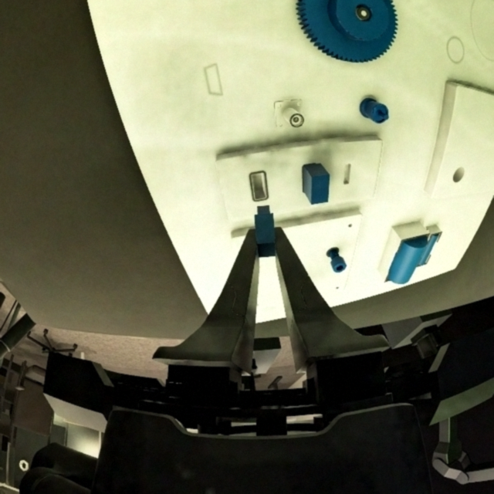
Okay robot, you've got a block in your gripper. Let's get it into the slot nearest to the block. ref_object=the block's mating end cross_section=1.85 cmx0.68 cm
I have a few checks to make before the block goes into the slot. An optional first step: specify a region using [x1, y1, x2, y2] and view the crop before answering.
[210, 140, 330, 260]
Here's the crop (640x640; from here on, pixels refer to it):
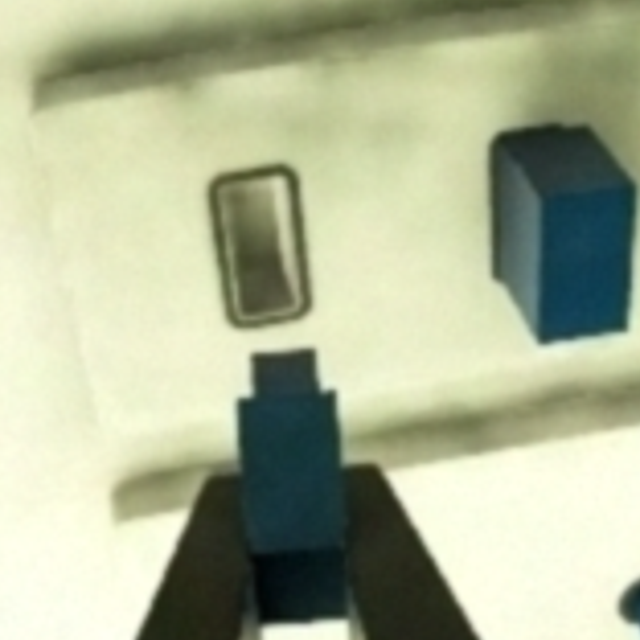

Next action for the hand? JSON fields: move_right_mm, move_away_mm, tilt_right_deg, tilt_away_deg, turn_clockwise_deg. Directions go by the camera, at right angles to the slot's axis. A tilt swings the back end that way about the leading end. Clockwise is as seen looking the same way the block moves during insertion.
{"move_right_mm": 2.6, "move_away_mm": -2.0, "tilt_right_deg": 8, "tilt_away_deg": 2, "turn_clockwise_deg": 0}

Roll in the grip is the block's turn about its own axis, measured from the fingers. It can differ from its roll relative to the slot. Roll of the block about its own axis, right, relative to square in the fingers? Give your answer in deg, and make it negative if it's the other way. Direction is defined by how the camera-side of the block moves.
-1
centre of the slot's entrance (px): (261, 250)
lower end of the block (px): (291, 420)
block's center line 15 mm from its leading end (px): (297, 512)
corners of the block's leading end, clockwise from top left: (250, 353), (315, 346), (328, 482), (268, 487)
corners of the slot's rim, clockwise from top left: (221, 187), (283, 177), (298, 308), (241, 318)
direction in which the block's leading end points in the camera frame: [0.01, -0.69, 0.72]

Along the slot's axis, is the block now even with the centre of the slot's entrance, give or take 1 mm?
no
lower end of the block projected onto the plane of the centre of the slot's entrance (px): (245, 268)
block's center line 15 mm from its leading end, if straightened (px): (317, 511)
